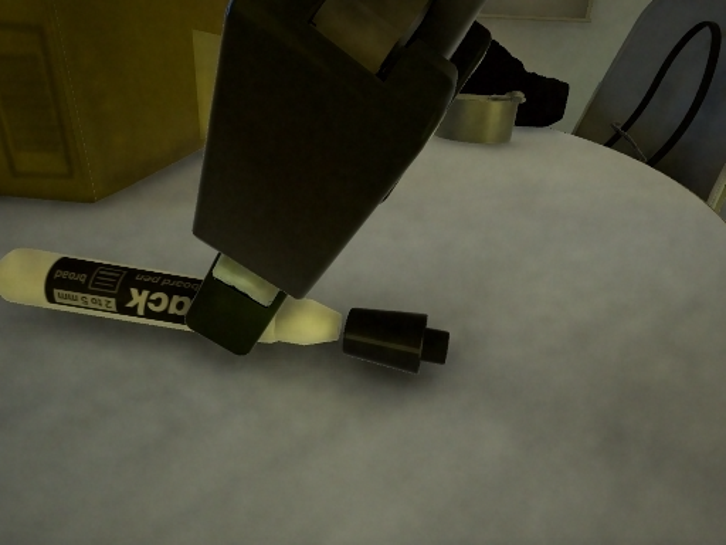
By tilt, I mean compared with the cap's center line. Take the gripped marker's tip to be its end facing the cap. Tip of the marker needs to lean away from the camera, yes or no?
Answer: No
